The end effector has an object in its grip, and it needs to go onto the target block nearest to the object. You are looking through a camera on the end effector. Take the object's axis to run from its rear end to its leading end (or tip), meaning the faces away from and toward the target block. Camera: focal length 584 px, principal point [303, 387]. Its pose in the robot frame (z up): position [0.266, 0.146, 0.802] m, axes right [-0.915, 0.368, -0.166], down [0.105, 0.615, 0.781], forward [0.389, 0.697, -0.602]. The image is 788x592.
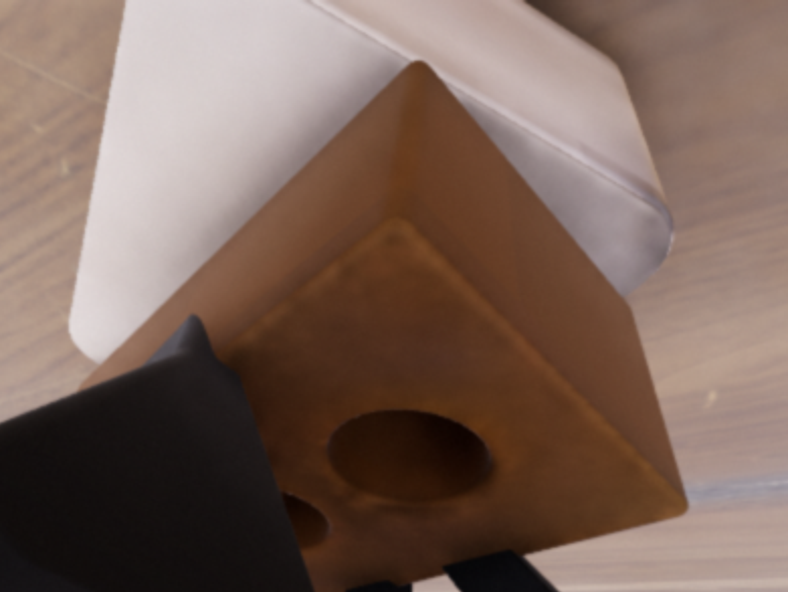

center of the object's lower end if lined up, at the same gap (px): [306, 337]

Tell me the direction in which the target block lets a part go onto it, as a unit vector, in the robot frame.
[0.00, 0.00, -1.00]
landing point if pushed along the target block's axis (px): [313, 324]

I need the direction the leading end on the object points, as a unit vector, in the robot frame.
[0.01, 0.07, -1.00]

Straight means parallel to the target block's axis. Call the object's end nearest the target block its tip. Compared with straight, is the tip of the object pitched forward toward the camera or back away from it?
The tip is pitched back away from the camera.
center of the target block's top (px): [313, 307]
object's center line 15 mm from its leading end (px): [293, 411]

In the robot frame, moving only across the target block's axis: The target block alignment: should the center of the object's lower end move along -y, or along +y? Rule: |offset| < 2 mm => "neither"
-y

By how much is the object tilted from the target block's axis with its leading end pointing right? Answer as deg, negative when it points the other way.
1

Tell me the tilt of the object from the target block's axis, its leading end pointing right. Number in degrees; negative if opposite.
1
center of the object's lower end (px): [307, 353]

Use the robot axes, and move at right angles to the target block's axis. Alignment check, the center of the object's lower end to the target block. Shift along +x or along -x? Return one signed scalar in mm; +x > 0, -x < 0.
-2

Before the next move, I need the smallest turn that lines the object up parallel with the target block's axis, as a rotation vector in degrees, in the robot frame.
[-4, 1, 0]

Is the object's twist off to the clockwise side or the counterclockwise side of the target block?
clockwise

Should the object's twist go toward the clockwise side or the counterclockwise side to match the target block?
counterclockwise

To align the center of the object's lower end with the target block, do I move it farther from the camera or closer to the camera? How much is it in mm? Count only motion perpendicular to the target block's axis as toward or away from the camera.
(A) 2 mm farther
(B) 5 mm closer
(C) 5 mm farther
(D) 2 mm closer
B

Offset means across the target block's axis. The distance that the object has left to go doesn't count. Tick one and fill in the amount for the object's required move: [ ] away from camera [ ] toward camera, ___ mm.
Toward camera, 5 mm
